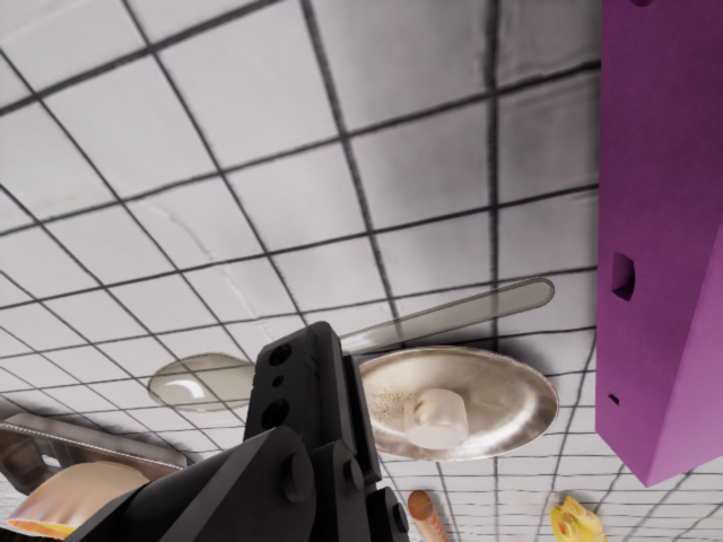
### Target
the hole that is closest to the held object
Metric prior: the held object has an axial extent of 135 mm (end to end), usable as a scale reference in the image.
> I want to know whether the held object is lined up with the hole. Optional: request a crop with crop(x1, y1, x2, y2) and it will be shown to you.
crop(403, 150, 723, 470)
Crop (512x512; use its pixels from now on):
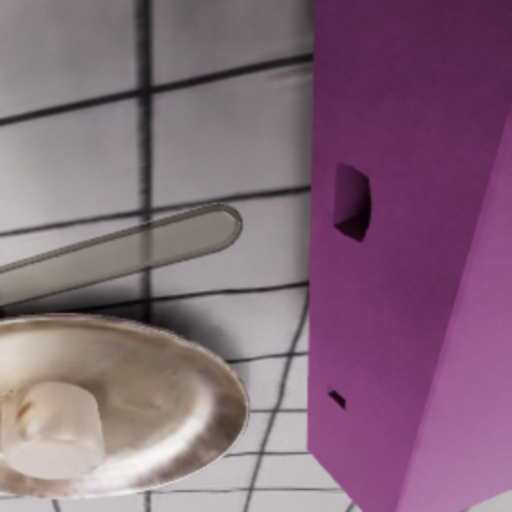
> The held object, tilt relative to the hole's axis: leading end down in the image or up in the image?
Down
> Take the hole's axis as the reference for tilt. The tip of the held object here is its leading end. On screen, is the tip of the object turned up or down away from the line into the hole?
down
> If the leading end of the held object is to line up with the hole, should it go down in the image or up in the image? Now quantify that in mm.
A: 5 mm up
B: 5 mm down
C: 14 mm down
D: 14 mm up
B
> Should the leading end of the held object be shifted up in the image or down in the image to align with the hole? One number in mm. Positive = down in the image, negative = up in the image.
5
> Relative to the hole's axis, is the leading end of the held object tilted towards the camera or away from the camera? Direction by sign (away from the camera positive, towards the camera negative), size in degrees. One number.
-9
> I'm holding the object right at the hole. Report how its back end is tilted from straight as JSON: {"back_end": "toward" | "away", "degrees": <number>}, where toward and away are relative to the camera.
{"back_end": "away", "degrees": 9}
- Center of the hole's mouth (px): (352, 204)
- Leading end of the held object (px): (243, 221)
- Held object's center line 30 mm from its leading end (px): (55, 272)
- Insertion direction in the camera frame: [0.89, -0.45, -0.06]
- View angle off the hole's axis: 58°
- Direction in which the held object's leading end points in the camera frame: [0.91, -0.31, -0.27]
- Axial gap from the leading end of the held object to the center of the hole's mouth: 15 mm
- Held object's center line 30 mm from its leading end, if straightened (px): (69, 305)
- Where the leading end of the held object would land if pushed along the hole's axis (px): (334, 177)
